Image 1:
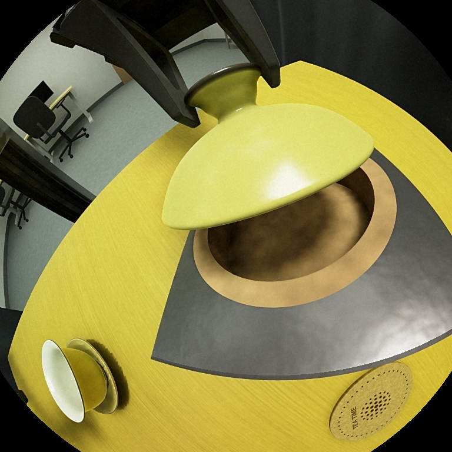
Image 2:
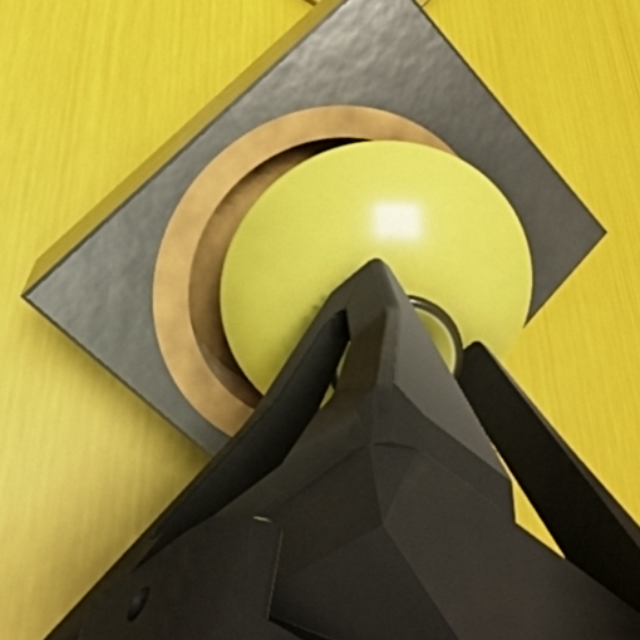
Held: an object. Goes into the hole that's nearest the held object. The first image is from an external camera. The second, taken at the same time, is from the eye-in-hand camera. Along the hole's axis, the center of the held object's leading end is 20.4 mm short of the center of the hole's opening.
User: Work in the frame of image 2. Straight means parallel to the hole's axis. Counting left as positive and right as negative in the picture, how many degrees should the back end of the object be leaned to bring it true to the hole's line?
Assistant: -11.8°

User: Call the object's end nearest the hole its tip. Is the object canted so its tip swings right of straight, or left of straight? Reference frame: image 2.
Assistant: Right

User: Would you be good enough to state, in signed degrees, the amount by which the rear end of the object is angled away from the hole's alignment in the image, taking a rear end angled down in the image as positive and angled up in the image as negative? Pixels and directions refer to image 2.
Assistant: +7.9°

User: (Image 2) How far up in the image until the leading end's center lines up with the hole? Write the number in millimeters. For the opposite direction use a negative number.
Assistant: -3.2

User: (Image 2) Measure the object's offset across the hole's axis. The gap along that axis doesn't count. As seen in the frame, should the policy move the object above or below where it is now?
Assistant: Below
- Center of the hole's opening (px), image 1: (282, 198)
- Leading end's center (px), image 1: (262, 166)
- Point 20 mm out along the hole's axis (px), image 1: (264, 159)
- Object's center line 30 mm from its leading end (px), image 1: (225, 89)
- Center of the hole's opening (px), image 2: (338, 281)
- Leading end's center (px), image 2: (380, 289)
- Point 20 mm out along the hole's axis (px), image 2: (359, 304)
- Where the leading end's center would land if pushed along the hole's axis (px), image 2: (356, 267)
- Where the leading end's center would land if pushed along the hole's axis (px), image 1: (281, 207)

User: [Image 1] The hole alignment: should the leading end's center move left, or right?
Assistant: Right

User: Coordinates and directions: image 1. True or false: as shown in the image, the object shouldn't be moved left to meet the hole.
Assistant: True
